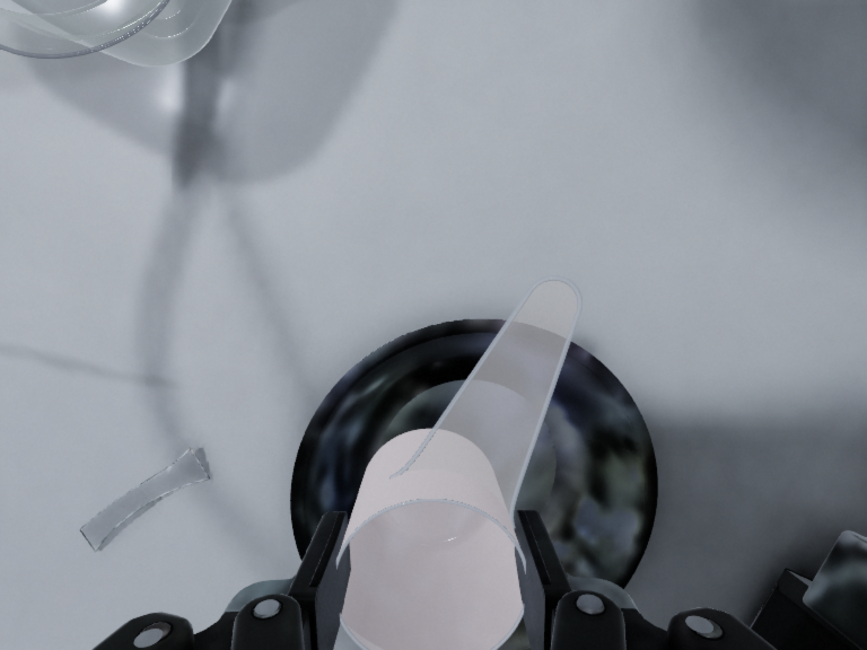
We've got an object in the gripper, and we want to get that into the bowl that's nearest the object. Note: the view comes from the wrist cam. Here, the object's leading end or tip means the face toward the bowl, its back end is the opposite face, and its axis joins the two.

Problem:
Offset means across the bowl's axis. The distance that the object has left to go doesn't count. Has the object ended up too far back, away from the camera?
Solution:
No

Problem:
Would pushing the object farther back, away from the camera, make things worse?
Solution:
No

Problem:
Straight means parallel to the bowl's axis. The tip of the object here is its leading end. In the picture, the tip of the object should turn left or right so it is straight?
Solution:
left

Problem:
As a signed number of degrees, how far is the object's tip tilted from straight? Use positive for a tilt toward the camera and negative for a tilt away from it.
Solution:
+3°

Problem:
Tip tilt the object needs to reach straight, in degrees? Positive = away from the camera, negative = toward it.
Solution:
+3°

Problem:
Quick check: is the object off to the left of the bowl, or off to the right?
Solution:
It's off to the left.

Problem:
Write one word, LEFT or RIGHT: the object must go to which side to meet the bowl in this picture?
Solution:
RIGHT

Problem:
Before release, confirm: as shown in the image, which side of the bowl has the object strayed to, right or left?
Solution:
Left
